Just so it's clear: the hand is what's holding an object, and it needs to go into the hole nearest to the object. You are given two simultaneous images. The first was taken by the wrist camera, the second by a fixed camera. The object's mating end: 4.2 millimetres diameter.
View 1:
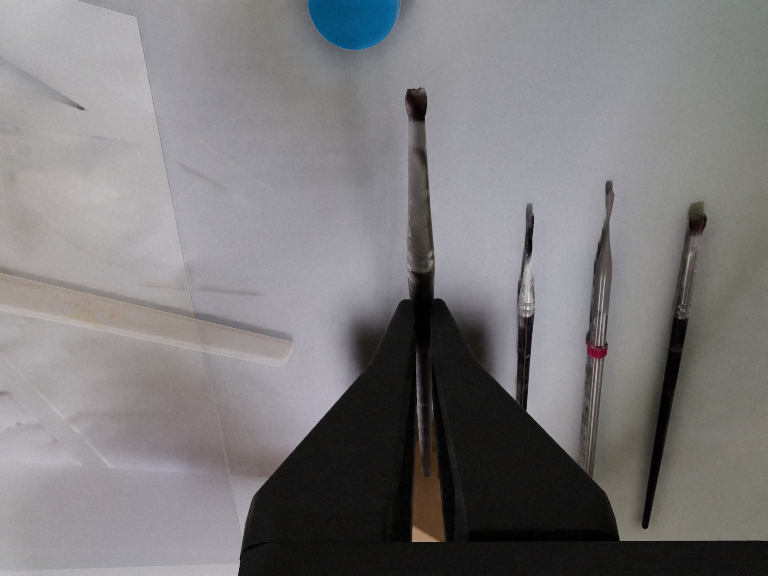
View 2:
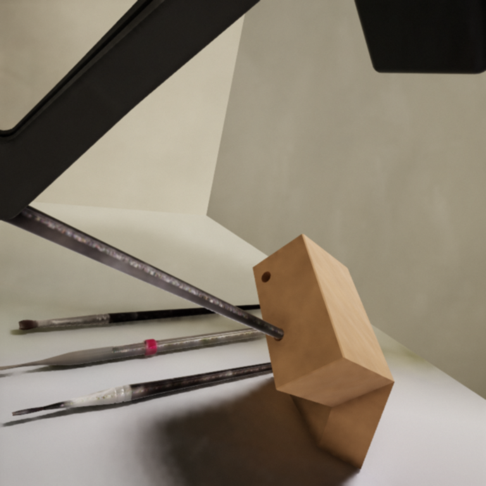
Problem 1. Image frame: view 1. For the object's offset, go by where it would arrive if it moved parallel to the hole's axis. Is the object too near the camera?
Yes
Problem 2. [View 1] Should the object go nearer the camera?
No
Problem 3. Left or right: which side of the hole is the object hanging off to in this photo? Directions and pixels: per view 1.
left
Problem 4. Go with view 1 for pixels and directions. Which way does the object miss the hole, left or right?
left
